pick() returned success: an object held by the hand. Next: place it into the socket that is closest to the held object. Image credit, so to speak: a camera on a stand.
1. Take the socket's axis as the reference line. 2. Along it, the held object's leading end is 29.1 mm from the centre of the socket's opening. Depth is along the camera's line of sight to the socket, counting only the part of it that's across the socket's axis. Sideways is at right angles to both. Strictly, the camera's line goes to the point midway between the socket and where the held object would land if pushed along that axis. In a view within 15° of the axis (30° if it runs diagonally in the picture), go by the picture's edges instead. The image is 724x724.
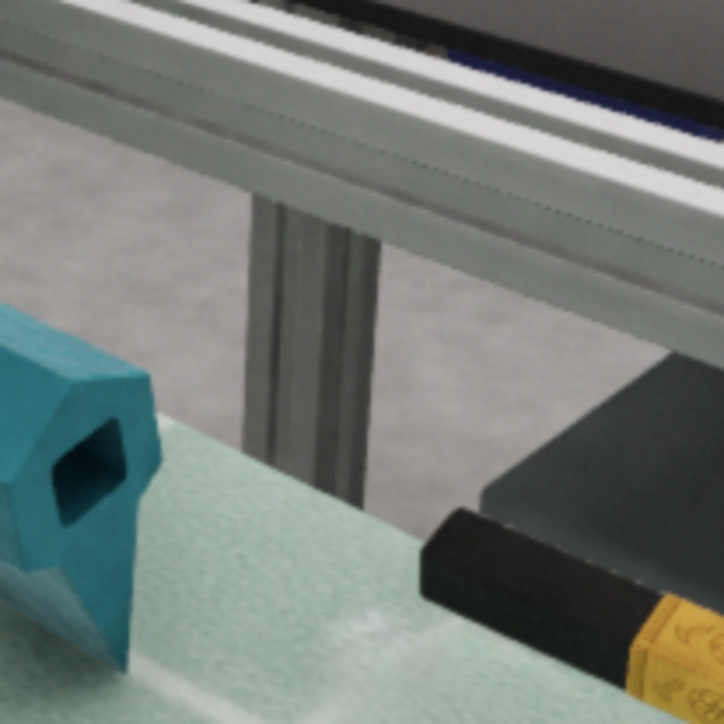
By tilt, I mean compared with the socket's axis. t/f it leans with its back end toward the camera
false

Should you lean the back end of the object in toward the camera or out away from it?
toward

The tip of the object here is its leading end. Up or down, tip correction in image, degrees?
Up 2.1°

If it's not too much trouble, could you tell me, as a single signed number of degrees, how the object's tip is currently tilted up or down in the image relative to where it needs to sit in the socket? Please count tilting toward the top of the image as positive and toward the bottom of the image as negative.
-2.1°

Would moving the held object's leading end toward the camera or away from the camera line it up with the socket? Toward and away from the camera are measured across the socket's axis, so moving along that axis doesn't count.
toward

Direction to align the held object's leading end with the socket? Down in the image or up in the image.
down

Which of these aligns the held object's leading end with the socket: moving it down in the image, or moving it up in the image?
down
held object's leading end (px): [435, 549]
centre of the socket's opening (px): [90, 472]
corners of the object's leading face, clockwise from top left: [456, 499], [454, 550], [413, 599], [414, 548]
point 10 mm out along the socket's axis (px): [177, 518]
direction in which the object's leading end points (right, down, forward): [-0.82, -0.29, 0.50]
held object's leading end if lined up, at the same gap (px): [364, 617]
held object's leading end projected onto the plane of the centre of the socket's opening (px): [162, 416]
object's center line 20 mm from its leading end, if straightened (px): [661, 659]
